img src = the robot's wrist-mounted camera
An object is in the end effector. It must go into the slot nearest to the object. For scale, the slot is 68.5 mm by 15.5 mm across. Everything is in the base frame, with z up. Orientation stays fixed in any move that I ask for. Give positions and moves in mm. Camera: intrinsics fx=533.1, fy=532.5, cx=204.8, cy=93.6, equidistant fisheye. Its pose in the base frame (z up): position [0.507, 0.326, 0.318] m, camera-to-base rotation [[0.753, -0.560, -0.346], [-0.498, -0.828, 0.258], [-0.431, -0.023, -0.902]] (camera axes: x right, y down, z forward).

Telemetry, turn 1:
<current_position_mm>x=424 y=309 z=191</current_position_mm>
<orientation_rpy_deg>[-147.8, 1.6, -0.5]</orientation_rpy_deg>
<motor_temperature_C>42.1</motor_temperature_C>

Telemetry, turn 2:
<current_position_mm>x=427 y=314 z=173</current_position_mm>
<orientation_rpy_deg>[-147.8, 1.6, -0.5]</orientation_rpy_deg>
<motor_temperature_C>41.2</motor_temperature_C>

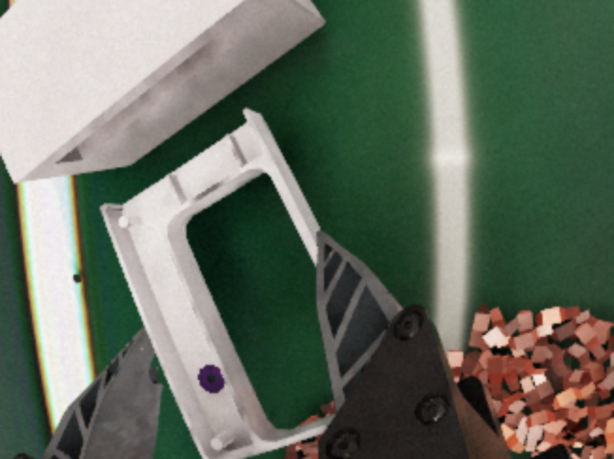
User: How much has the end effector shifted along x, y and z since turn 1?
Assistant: x=3 y=5 z=-18
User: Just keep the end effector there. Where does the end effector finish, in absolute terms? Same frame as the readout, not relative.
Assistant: x=427 y=314 z=173
